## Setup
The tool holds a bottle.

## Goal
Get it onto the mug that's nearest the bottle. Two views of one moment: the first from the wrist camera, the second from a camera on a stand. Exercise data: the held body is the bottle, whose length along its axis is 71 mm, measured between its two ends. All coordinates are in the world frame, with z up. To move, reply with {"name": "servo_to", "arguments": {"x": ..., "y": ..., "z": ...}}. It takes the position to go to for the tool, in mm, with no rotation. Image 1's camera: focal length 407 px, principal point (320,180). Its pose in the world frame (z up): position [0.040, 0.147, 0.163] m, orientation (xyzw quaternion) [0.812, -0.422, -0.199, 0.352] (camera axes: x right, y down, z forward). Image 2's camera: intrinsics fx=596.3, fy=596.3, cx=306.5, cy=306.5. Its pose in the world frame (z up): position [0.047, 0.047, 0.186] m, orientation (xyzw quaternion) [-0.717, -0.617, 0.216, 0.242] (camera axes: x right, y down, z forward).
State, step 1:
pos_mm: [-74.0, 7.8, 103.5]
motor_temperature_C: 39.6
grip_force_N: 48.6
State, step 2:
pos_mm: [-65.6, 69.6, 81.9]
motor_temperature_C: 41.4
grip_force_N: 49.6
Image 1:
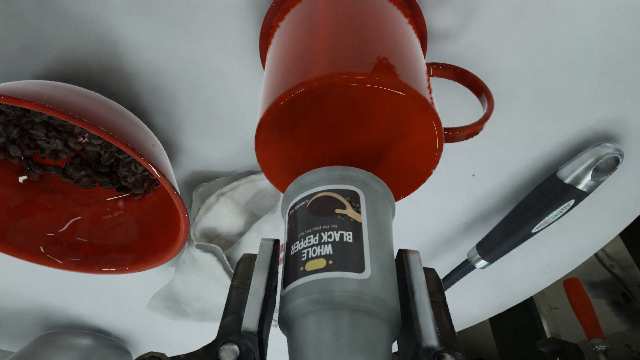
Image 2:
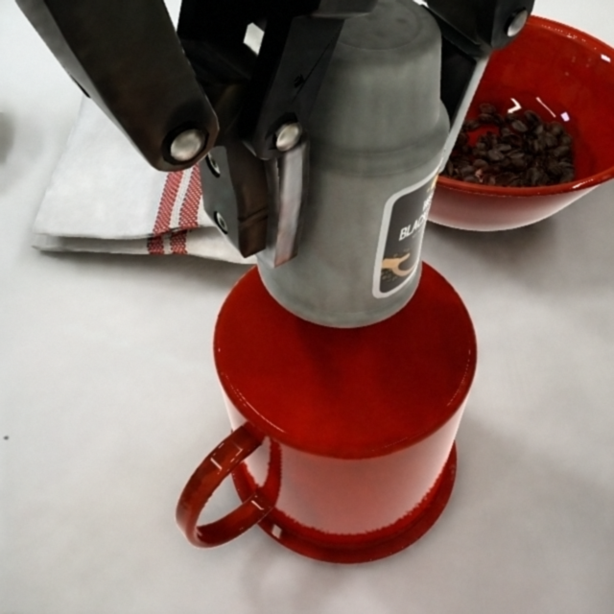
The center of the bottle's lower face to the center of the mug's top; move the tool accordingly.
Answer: {"name": "servo_to", "arguments": {"x": -56.8, "y": 70.9, "z": 61.9}}
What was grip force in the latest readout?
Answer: 49.6 N
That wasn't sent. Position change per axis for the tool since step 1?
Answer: [8.4, 61.8, -21.6]
